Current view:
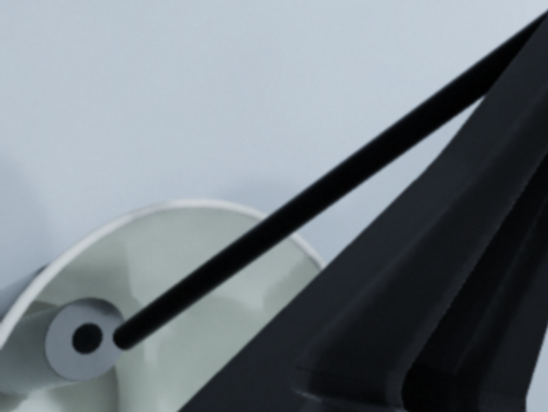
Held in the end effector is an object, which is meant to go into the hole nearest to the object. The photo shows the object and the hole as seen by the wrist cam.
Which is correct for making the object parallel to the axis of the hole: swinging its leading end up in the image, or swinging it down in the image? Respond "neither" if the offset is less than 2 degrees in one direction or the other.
up

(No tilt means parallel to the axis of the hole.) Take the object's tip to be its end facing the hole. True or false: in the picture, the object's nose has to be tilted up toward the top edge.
True

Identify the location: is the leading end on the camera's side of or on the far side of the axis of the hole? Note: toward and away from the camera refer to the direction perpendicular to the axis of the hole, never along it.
camera's side

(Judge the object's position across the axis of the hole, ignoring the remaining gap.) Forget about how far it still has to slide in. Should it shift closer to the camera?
No

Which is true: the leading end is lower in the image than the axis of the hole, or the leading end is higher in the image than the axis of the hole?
lower

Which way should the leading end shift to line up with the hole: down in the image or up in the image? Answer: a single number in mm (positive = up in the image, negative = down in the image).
2

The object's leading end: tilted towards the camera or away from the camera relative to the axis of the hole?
towards

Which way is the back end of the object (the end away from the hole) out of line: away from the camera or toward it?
Away from the camera

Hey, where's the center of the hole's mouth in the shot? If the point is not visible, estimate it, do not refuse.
(87, 338)

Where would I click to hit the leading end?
(125, 337)

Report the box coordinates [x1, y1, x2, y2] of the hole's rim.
[72, 323, 102, 354]

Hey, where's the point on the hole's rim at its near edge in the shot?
(71, 342)

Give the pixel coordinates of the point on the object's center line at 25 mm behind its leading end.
(211, 274)

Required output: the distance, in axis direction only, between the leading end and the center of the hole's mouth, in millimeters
29

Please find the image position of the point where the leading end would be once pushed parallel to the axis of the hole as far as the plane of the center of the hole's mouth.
(59, 353)
